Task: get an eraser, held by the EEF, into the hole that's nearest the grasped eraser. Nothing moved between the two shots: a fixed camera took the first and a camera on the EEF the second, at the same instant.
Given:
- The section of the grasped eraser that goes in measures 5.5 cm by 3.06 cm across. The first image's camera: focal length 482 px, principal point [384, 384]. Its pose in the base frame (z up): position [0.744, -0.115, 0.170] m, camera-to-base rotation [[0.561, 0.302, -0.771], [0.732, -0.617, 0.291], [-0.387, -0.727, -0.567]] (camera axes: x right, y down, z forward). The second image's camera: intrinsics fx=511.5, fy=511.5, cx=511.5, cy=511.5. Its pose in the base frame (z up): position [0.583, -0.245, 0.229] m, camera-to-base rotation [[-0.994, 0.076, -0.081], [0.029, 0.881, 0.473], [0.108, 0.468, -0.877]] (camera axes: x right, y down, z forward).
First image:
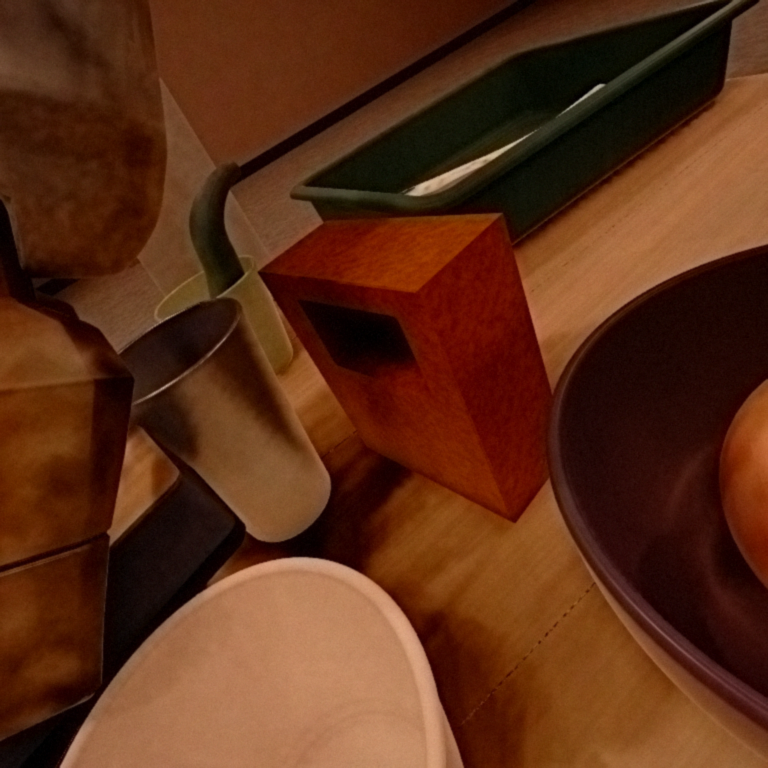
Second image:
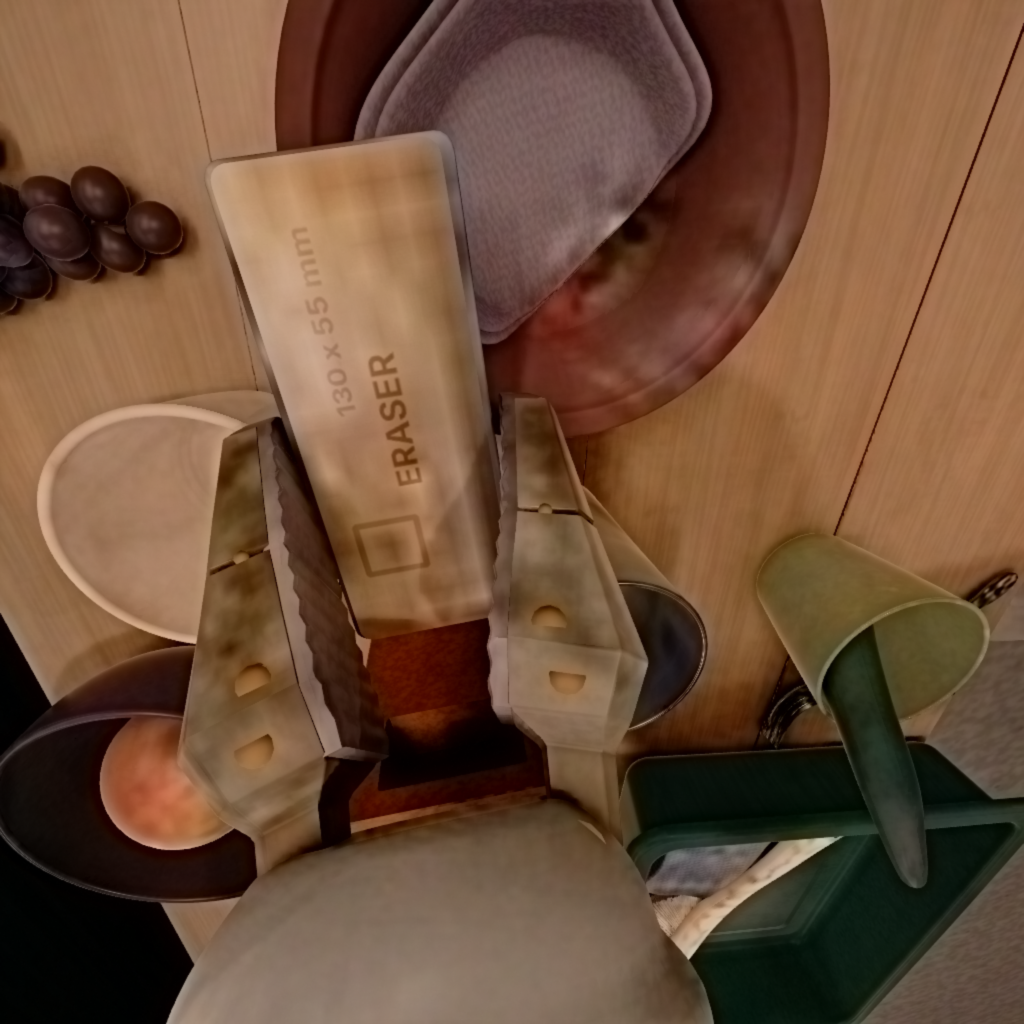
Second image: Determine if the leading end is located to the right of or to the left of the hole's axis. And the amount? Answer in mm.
11 mm right
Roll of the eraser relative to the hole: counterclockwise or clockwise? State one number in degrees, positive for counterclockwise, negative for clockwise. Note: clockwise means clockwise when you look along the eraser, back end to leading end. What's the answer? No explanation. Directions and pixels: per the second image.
+1.3
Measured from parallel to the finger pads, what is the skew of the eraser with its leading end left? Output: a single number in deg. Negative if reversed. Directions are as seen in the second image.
-0.9
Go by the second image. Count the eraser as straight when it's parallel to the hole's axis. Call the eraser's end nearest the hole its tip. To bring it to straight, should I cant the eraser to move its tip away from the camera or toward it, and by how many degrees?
Tip away from the camera, 4.8°
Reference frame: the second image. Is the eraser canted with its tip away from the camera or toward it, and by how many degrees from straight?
Tip toward the camera, 4.8°
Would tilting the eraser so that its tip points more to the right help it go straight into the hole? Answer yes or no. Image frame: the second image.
yes
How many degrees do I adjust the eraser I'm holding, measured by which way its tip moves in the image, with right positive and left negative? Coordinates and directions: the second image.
1.7°
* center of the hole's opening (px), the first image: [360, 345]
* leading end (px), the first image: [189, 471]
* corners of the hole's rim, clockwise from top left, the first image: [296, 298], [396, 316], [434, 398], [336, 365]
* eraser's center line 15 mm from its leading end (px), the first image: [154, 507]
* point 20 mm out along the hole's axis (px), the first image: [322, 380]
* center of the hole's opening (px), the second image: [452, 738]
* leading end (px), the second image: [443, 601]
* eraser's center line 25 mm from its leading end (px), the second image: [428, 538]
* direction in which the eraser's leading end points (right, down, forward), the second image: [0.14, 0.91, 0.40]
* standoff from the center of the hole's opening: 72 mm
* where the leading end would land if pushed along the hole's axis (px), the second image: [479, 735]
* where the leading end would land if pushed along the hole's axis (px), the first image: [341, 338]
